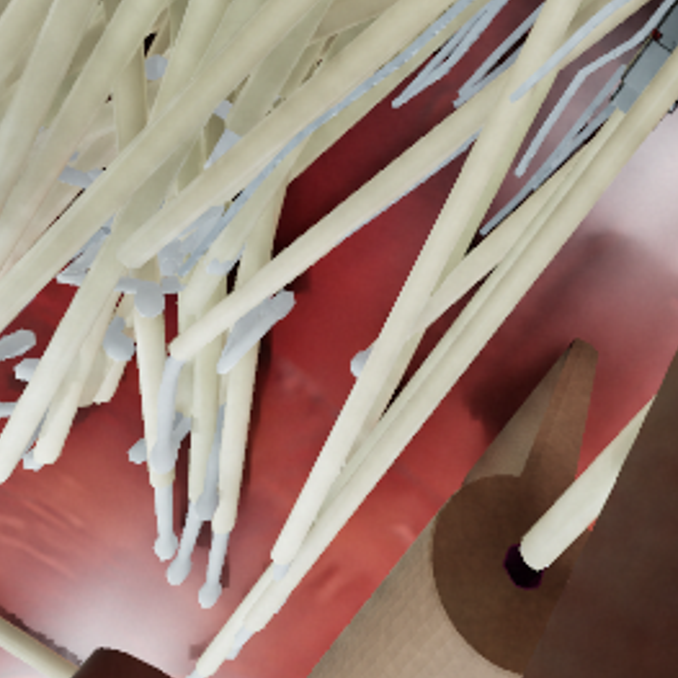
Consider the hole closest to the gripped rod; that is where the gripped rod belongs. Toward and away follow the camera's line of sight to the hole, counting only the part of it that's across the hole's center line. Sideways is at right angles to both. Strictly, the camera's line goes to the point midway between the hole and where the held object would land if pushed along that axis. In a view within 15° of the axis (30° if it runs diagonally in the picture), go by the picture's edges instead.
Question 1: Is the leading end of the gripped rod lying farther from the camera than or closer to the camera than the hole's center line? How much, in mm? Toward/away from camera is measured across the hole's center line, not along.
closer, 2.8 mm
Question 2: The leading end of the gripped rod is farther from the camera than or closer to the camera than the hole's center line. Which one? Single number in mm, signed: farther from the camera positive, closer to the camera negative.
-2.8
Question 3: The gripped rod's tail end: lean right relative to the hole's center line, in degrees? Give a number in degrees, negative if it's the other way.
1
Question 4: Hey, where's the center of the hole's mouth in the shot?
(524, 566)
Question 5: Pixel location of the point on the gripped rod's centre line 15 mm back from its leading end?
(593, 491)
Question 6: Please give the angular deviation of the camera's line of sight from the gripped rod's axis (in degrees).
42°
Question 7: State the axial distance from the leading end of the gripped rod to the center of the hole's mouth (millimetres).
6.8 mm
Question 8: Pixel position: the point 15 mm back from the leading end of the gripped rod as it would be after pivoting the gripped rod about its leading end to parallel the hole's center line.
(592, 489)
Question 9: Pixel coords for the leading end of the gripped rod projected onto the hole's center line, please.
(547, 540)
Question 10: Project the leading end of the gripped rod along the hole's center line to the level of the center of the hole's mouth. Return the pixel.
(512, 577)
